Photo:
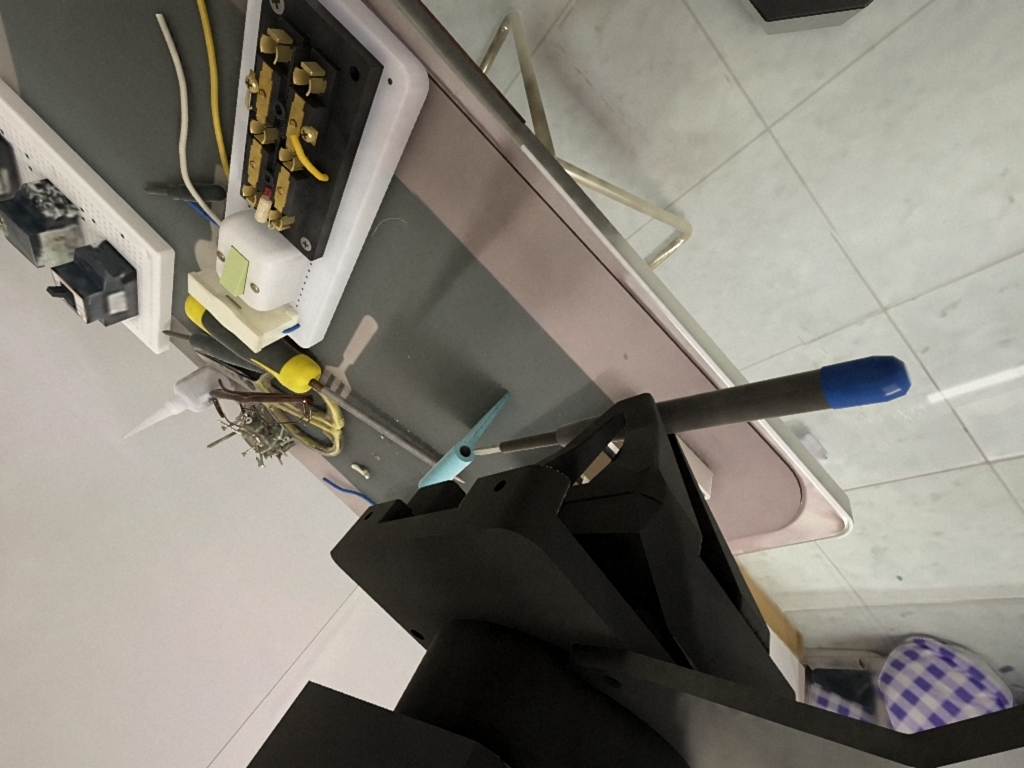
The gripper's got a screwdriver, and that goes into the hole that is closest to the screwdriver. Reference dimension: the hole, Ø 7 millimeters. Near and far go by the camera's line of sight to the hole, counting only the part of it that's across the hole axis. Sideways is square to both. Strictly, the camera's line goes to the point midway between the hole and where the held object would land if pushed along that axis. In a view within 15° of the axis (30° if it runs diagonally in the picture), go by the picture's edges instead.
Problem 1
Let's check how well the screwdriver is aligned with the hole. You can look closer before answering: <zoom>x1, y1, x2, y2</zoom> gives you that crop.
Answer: <zoom>440, 390, 540, 490</zoom>
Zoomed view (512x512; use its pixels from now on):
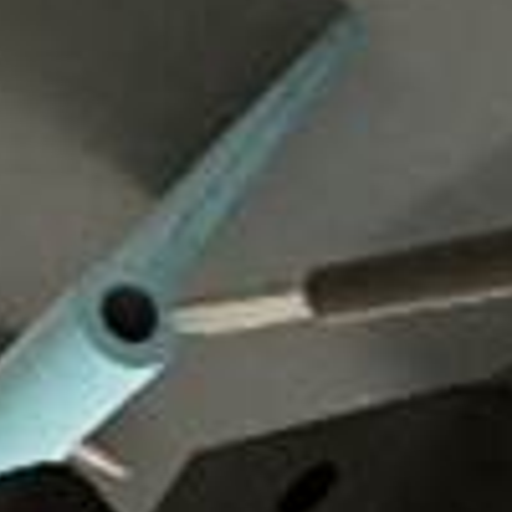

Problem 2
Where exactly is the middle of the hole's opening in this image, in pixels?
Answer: (129, 314)

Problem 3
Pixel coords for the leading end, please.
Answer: (171, 320)

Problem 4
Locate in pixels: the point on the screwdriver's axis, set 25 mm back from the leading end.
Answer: (303, 296)

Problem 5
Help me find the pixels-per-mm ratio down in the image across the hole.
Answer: 8.8

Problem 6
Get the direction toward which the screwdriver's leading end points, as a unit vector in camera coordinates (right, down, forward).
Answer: [-0.62, 0.22, 0.75]

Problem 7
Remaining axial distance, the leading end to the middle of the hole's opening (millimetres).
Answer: 3.4 mm

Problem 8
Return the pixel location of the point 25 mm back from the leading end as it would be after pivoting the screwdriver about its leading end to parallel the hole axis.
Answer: (277, 223)

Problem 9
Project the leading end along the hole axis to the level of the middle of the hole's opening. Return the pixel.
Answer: (158, 332)

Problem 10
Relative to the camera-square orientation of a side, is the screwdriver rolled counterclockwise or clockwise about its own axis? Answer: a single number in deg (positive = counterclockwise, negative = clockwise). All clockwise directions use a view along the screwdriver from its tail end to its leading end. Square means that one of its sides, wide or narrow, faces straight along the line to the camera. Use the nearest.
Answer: 35.9

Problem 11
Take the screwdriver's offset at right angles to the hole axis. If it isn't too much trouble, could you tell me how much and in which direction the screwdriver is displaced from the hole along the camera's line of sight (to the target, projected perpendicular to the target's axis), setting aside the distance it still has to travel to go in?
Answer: 1.2 mm away from the camera

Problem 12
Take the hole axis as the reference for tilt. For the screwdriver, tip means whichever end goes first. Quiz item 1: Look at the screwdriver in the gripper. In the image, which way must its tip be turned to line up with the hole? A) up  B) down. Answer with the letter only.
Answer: B
